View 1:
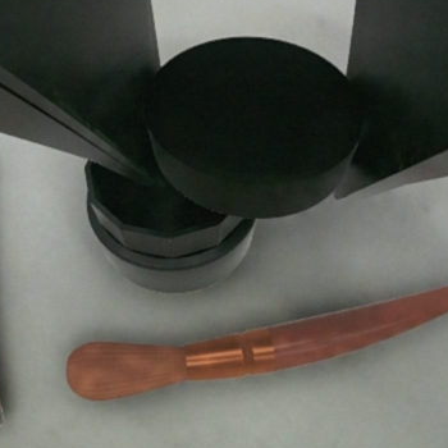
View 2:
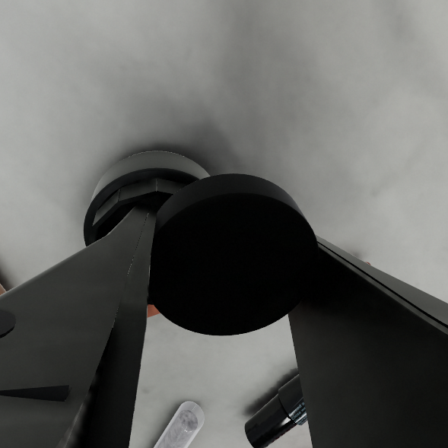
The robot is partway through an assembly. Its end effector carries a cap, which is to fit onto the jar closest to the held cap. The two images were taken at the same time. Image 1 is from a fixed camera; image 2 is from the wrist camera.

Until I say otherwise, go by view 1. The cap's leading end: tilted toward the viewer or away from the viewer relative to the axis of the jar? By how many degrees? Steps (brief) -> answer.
If it were straight, the cap would be seen about 46° from end-on
It's seen about 44° from end-on
Its back end leans 46 - 44 = 2° toward the viewer, so its leading end points away from the viewer
Answer: Away, 2°
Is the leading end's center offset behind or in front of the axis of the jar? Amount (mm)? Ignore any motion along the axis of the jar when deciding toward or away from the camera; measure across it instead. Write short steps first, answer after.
View 1: leading end at [252, 132], jar at [168, 161]
View 2: leading end at [228, 245], jar at [159, 253]
Let g be the gap along the axis, d the offset away from view 1's camera, and s the offset to the right in view 1
s ≈ 19.8 mm
In view 1 it looks 4.6 mm out along the axis: 0.66 g + 0.74 d - 0.14 s = 4.6
In view 2 it looks -1.3 mm out along the axis: 0.58 g - 0.81 d + 0.06 s = -1.3
Solving: g = 4.3 mm, d = 6.1 mm
Answer: Behind, 6.1 mm
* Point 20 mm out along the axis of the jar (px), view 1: [159, 95]
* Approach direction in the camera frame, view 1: [0.12, 0.52, 0.84]
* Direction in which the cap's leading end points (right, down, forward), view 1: [0.18, 0.50, 0.85]
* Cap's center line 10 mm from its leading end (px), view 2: [232, 266]
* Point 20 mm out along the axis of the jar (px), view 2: [159, 299]
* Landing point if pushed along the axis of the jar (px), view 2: [225, 237]
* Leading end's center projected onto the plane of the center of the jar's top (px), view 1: [250, 145]
